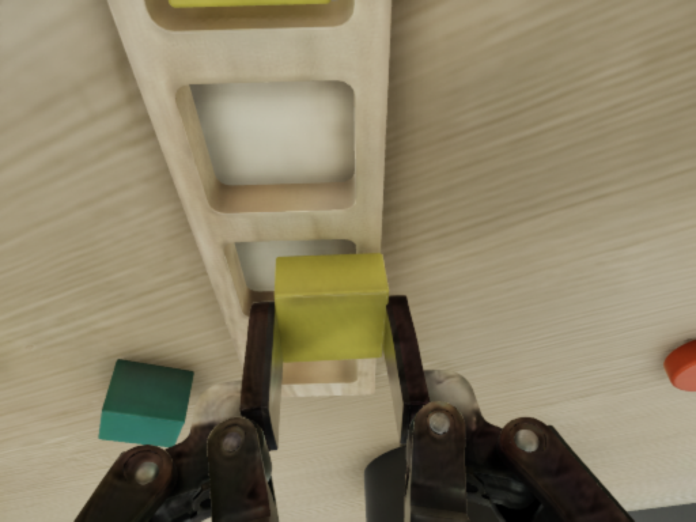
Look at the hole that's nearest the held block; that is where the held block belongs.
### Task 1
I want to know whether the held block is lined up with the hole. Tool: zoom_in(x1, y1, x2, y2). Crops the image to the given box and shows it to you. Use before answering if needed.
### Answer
zoom_in(180, 140, 520, 480)
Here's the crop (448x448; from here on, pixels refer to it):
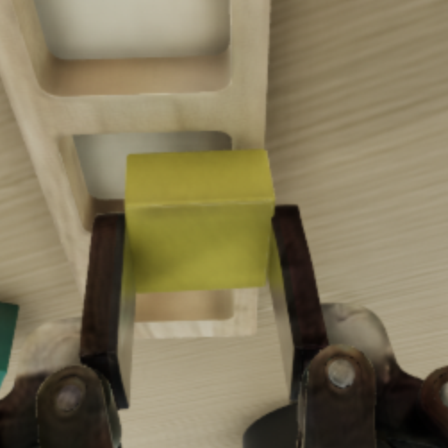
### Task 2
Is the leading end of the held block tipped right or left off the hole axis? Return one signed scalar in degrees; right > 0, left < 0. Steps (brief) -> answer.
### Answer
Leading end at (197, 196)
10 mm back along its center line: (199, 228)
If it were straight, that would be at (197, 231)
The difference has a component of 2.0 px right
At about 4.33 px/mm, that's 2.0 / 4.33 = 0.5 mm
Its back end leans asin(0.5 / 10) = 3° that way, so its leading end points left
Answer: -3
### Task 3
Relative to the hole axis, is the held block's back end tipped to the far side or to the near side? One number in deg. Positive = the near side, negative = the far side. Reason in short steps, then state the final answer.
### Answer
If it were straight, the held block would be seen about 53° from end-on
It's seen about 46° from end-on
Its back end leans 53 - 46 = 7° to the near side, so its leading end points to the far side
Answer: +7
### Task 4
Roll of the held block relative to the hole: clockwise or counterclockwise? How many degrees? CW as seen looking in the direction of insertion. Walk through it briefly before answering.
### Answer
Across its leading end, its midline runs from (130, 199) to (262, 194)
Matched to the hole, that would run from (131, 201) to (262, 192)
So it's rolled about 2° clockwise
Answer: Clockwise, 2 degrees
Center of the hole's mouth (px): (152, 187)
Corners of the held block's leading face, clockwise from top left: (125, 151), (266, 146), (258, 235), (135, 241)
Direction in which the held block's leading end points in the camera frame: [-0.08, -0.68, 0.73]
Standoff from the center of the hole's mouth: 2.8 mm
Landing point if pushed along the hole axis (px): (197, 187)
